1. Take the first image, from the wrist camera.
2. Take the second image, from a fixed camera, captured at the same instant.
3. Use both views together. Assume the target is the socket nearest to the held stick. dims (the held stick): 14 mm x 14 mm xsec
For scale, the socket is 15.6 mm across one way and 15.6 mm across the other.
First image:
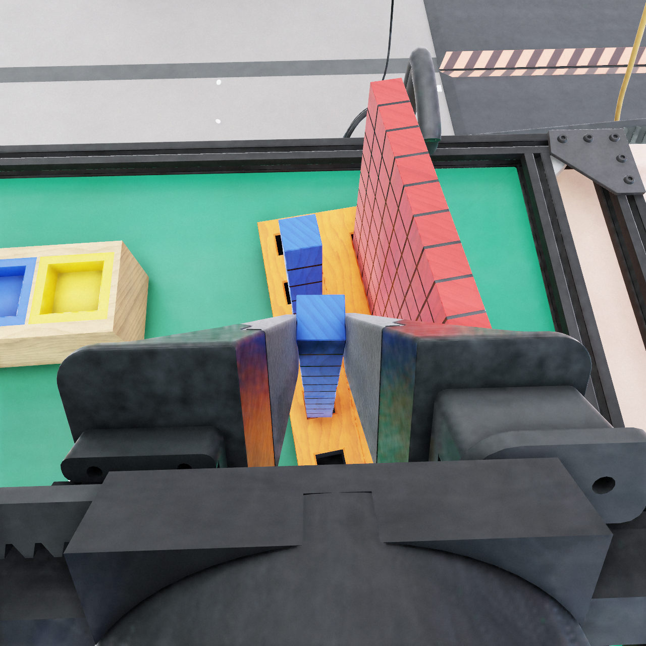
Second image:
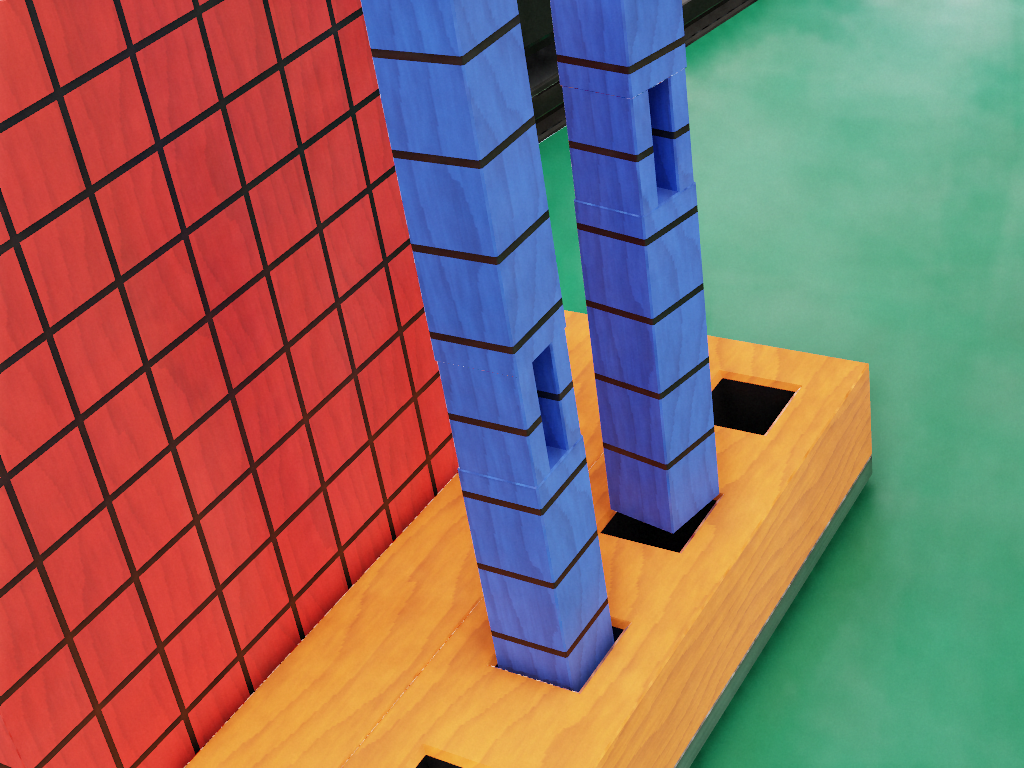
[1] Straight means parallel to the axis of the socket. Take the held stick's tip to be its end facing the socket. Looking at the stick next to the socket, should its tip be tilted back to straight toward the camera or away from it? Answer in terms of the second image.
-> Its tip should be tilted back away from the camera.

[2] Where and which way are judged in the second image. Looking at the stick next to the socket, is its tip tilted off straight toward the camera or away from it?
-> Its tip is tilted off toward the camera.

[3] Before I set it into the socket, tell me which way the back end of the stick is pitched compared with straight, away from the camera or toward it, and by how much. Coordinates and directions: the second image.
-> Away from the camera by 2°

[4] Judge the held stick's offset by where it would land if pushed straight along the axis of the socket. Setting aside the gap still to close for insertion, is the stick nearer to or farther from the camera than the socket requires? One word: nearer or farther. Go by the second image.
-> farther

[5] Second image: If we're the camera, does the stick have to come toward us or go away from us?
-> toward us

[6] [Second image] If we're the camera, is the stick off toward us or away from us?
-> away from us

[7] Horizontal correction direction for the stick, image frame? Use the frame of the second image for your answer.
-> left

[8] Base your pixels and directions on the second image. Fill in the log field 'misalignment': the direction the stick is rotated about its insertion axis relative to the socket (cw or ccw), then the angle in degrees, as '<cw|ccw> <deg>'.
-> cw 10

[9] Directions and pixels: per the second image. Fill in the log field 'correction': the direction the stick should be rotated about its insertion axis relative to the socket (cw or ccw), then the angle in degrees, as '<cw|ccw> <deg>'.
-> ccw 10
